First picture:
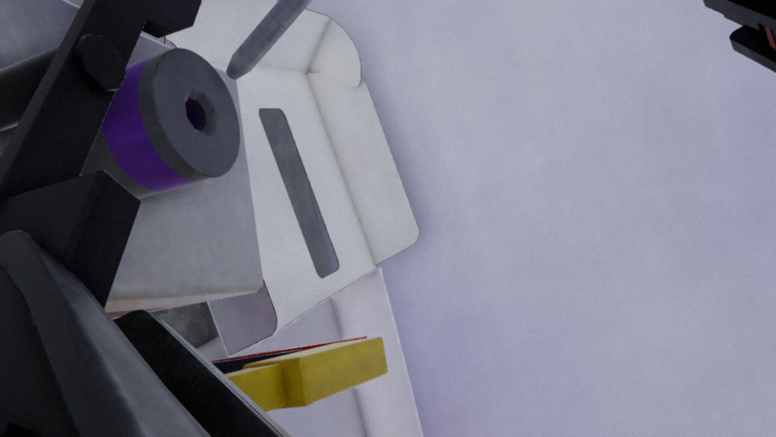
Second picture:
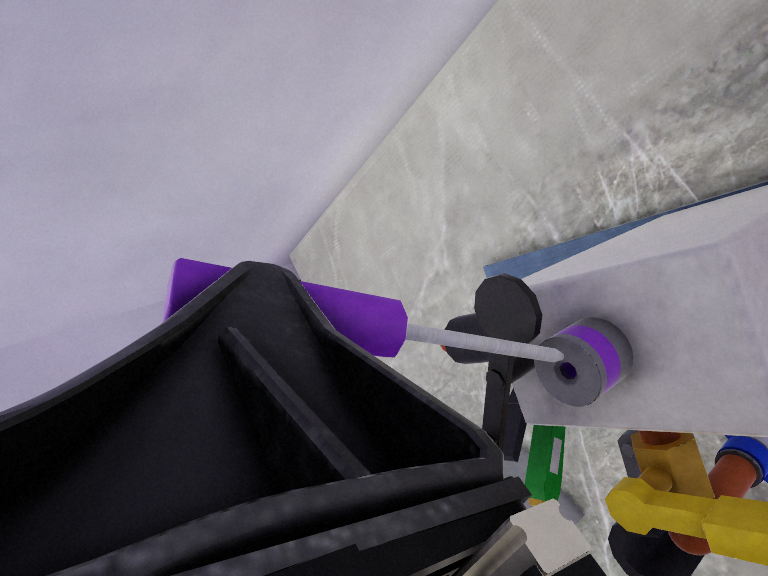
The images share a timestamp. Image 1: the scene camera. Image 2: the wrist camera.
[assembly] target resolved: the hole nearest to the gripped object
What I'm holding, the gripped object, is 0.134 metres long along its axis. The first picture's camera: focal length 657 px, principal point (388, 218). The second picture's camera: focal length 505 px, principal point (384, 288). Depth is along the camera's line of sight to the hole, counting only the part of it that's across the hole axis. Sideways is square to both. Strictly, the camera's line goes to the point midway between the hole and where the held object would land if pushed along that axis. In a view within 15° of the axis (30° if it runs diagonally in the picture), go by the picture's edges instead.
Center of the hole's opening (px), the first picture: (201, 112)
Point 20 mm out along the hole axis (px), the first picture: (281, 87)
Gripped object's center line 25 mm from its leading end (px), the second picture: (508, 348)
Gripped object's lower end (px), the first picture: (230, 76)
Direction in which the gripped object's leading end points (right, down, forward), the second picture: [0.88, 0.18, 0.45]
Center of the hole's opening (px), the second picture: (565, 372)
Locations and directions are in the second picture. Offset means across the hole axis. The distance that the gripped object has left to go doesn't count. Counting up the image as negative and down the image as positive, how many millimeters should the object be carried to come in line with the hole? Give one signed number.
+5.5 mm
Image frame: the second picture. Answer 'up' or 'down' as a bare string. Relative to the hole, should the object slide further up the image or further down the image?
down
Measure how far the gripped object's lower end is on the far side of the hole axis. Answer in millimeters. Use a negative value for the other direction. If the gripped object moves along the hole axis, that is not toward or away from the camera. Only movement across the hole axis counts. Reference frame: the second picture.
-7.6
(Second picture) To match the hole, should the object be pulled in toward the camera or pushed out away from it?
Pushed out
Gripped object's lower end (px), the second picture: (561, 356)
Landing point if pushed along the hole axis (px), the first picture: (210, 82)
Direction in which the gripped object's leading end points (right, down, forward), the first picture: [-0.69, 0.64, 0.34]
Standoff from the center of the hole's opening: 5.3 mm
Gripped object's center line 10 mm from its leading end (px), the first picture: (259, 42)
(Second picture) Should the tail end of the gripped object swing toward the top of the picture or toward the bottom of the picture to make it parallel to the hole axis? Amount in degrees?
28° down
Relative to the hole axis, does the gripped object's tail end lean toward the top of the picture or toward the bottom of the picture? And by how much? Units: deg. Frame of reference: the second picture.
28° up
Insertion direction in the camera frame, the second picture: [0.77, -0.28, 0.58]
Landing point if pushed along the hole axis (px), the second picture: (569, 351)
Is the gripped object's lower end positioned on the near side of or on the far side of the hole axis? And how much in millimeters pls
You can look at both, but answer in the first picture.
7.6 mm to the far side
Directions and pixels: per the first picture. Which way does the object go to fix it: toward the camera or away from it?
Toward the camera, 7.6 mm.
